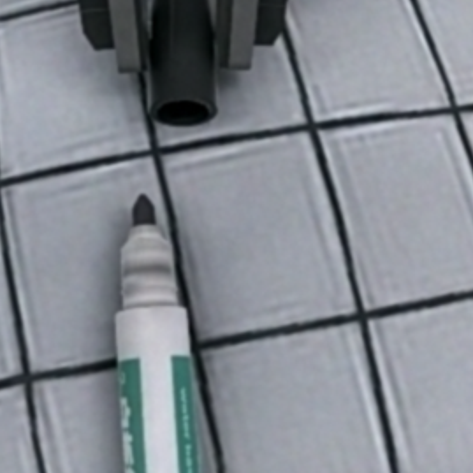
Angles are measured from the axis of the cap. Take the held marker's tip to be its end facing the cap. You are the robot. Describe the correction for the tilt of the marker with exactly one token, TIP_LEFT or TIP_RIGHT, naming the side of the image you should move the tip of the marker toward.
TIP_RIGHT
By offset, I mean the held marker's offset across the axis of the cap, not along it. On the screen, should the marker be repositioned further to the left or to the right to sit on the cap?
It should be repositioned further to the right.
